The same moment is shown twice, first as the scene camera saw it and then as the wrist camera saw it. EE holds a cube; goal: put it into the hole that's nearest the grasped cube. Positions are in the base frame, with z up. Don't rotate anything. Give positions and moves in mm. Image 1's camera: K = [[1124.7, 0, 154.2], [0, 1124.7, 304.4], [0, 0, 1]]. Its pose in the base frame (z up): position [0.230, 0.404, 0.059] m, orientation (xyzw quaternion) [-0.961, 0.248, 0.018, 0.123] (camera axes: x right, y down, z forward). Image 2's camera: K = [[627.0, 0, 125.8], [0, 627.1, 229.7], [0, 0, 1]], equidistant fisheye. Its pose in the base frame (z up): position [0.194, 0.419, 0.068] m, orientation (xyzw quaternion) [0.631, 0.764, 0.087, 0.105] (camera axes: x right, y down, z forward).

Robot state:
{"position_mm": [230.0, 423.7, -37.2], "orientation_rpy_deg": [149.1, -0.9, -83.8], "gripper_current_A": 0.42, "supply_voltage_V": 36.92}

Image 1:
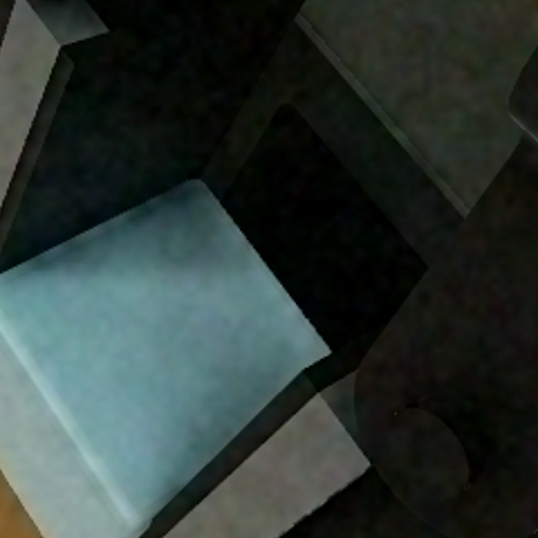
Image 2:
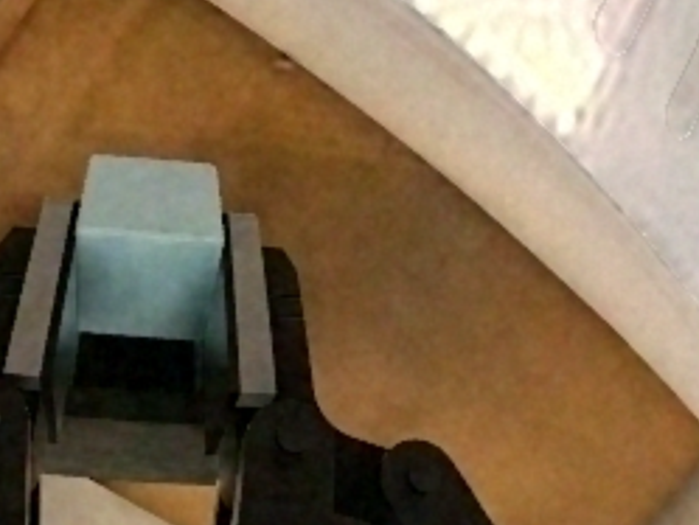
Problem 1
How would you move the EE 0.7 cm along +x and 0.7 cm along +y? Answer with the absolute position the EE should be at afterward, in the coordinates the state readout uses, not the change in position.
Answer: [237.0, 430.7, -37.2]
